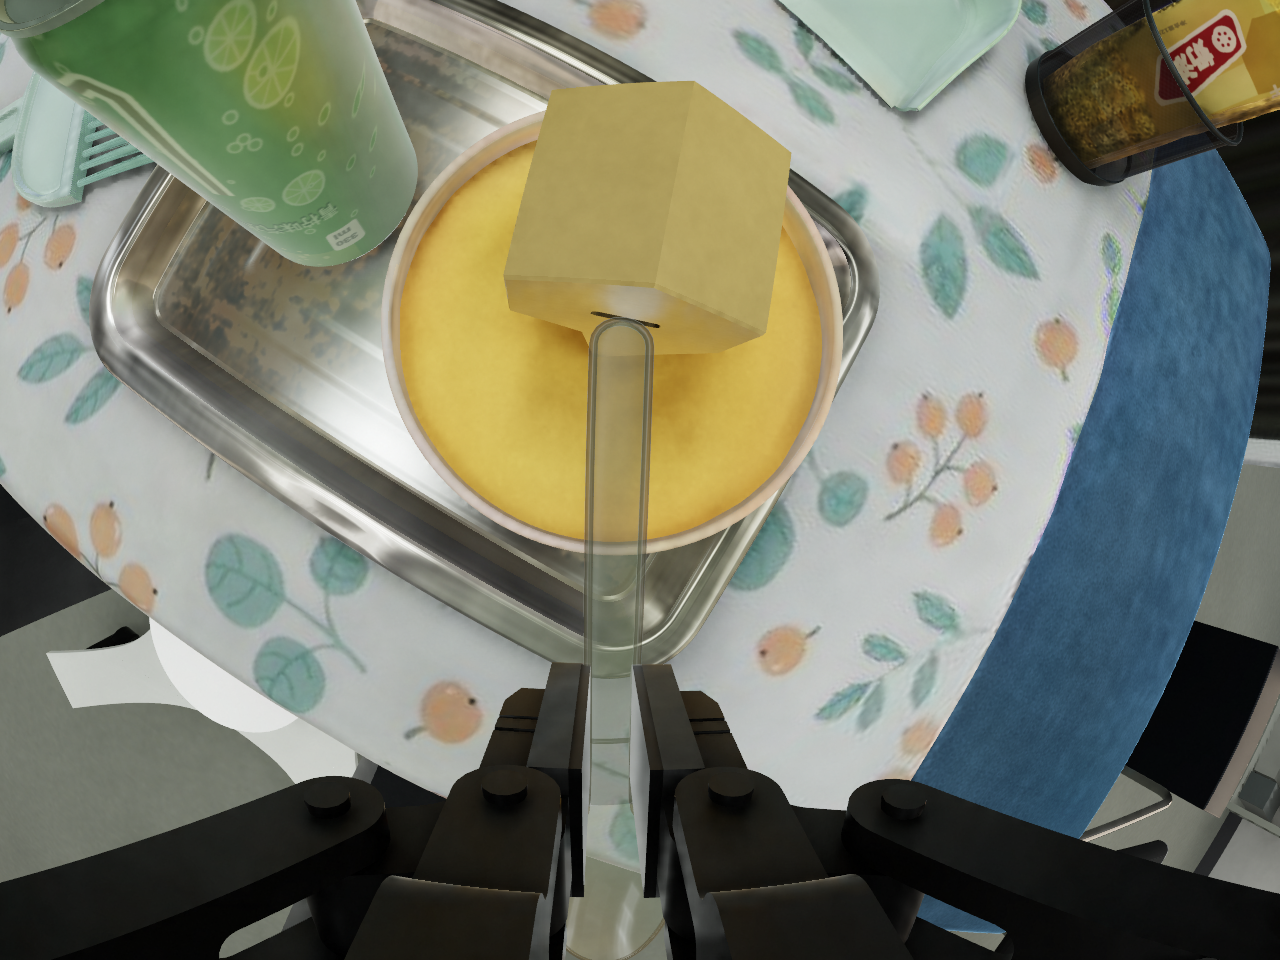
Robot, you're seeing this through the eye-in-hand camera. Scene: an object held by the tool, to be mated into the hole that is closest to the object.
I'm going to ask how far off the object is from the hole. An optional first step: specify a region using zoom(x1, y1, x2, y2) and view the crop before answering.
zoom(460, 270, 780, 590)
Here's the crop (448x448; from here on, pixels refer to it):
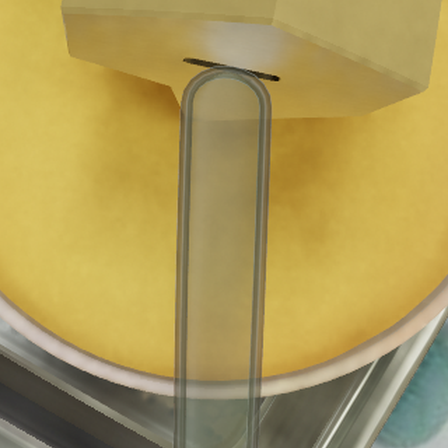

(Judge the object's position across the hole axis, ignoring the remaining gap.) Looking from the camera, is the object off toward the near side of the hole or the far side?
Near side
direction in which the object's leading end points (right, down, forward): [0.03, -1.00, -0.03]

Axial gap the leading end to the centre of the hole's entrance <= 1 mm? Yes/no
yes
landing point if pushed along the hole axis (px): (228, 64)
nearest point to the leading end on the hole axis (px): (231, 71)
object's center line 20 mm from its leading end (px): (221, 233)

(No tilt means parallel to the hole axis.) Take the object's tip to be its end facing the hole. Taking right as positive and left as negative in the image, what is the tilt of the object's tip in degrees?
-8°

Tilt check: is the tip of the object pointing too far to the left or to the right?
left
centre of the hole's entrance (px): (232, 69)
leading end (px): (227, 66)
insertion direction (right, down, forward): [0.18, -0.98, -0.05]
